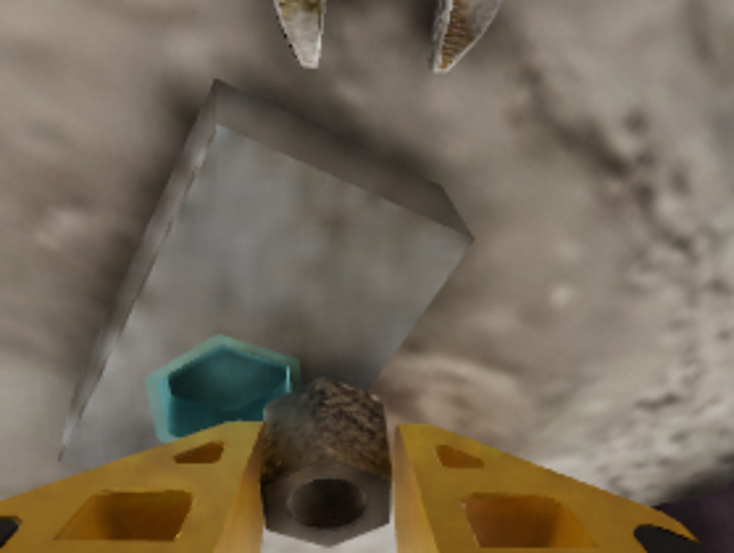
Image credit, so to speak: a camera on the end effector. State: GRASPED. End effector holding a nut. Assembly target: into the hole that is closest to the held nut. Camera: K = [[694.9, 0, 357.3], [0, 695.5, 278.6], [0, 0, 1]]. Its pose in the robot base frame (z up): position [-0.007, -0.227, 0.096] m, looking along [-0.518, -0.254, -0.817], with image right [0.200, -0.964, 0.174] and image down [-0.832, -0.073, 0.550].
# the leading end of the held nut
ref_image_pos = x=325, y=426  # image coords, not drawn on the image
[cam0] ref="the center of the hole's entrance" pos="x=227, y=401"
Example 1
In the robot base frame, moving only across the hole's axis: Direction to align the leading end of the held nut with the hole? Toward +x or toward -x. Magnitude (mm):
+x, 2 mm
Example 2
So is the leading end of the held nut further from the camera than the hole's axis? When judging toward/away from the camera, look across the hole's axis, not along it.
yes
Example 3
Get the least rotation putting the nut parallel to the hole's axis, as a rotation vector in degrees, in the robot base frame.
[6, 2, 0]
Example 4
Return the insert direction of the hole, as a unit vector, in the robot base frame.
[0.00, 0.00, -1.00]
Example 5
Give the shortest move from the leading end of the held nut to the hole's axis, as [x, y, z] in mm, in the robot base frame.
[1.9, 14.5, 0.0]
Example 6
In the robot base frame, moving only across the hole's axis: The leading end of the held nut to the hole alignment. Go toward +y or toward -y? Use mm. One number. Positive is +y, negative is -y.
14
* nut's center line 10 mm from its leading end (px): x=327, y=480
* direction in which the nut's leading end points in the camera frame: [-0.06, -0.57, 0.82]
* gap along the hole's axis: 3 mm
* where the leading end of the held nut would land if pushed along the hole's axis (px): x=322, y=412
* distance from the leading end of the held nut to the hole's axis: 15 mm
